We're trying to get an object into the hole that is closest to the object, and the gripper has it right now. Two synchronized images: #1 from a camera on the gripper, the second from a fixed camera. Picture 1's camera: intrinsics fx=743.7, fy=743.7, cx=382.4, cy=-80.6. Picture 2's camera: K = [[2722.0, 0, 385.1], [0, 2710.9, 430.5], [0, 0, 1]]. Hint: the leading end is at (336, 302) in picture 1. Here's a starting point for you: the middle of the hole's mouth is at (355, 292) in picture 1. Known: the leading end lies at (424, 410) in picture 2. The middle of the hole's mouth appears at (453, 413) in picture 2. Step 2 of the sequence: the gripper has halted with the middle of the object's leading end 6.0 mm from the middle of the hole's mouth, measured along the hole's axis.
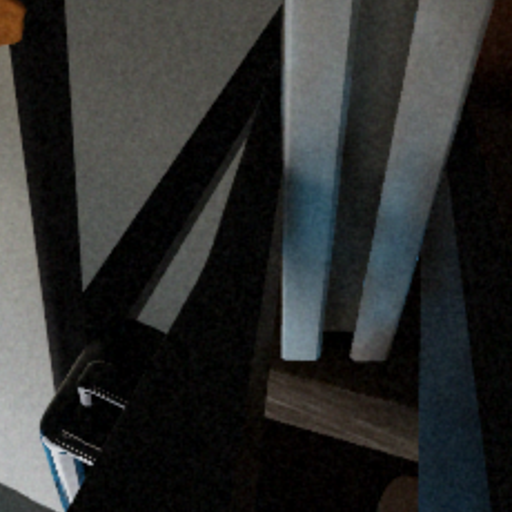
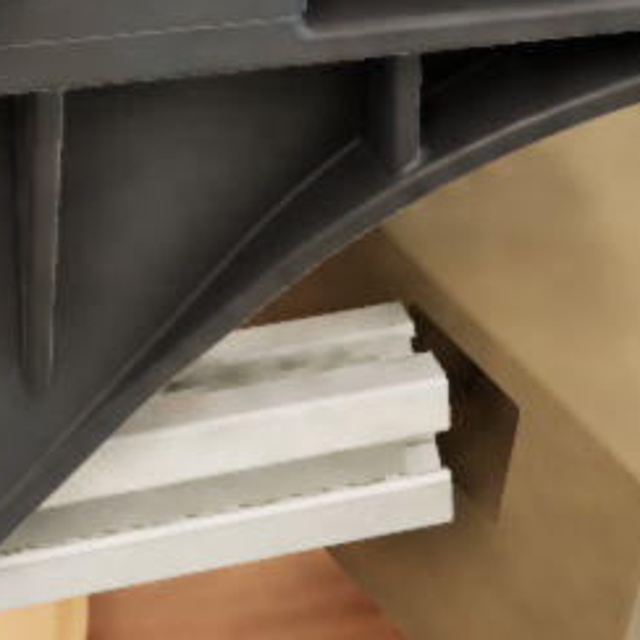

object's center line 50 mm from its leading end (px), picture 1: (353, 182)
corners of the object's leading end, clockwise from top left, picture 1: (288, 249), (387, 251), (389, 361), (279, 360)
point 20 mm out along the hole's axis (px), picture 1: (325, 250)
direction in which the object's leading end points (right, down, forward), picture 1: [-0.09, 0.73, 0.68]
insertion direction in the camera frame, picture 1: [0.27, 0.73, 0.63]
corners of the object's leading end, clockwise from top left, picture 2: (396, 297), (447, 378), (452, 525), (403, 439)
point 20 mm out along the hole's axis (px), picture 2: (327, 475)
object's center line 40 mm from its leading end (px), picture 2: (110, 470)
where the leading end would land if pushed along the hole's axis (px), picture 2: (461, 392)
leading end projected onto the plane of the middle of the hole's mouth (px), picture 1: (345, 314)

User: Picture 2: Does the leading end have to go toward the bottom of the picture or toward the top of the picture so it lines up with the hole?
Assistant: down

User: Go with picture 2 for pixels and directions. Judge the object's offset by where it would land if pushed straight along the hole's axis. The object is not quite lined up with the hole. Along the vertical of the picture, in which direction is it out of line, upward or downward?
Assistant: Upward

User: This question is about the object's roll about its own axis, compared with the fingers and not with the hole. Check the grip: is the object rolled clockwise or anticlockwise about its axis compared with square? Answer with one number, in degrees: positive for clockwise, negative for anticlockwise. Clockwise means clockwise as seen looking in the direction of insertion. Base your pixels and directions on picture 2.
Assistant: -0.4

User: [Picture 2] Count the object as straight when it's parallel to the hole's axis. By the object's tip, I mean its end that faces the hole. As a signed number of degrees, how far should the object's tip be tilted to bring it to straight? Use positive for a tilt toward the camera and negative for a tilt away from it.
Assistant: -15.2°

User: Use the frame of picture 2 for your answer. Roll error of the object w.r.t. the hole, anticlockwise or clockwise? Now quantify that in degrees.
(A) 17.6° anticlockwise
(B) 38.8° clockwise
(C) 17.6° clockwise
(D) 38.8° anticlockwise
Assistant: A

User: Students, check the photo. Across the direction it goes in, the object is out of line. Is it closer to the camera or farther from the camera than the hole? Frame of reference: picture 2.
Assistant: Closer

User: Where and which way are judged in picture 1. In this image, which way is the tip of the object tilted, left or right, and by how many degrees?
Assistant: Left, 20.9 degrees

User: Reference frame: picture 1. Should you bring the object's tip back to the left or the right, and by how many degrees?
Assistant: The right, 20.9°
